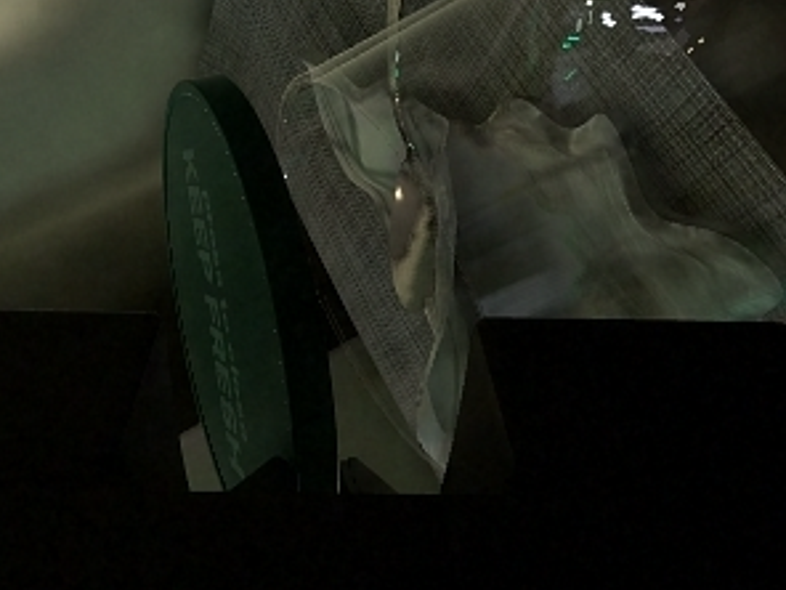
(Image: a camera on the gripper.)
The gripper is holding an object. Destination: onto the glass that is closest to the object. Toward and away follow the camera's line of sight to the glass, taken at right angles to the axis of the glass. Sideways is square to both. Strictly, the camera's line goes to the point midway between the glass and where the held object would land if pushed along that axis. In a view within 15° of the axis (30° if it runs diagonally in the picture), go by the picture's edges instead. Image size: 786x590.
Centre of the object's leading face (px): [249, 298]
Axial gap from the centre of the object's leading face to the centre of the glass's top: 14 mm
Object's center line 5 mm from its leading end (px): [224, 305]
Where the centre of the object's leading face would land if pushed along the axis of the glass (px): [309, 267]
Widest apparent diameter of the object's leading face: 493 px
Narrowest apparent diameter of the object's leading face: 112 px
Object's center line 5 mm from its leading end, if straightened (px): [225, 310]
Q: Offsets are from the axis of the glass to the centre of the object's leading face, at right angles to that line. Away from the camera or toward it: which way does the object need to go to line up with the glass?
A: toward
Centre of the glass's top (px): [370, 272]
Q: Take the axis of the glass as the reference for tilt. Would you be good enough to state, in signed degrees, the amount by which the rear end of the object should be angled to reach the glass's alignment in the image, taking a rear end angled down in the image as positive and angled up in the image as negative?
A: +11°
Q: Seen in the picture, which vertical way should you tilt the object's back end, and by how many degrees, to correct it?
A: Down, 11°
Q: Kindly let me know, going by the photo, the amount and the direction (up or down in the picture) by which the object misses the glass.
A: Up, 6 mm
